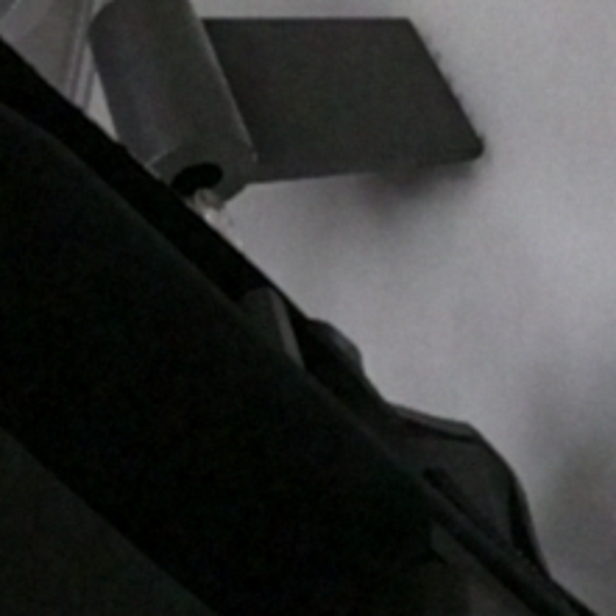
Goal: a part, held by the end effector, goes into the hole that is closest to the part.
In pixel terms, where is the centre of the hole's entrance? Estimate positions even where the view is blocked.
[196, 180]

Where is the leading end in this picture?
[201, 192]

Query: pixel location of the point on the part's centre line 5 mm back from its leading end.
[209, 211]

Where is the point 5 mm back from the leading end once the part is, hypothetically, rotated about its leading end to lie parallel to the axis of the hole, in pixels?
[209, 213]

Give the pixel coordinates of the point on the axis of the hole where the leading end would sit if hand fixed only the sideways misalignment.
[208, 213]

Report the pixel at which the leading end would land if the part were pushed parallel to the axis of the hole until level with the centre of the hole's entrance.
[189, 158]

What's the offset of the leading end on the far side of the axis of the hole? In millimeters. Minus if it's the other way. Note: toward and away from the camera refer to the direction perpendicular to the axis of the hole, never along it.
-7.7

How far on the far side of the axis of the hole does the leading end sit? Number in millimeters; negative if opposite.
-7.7
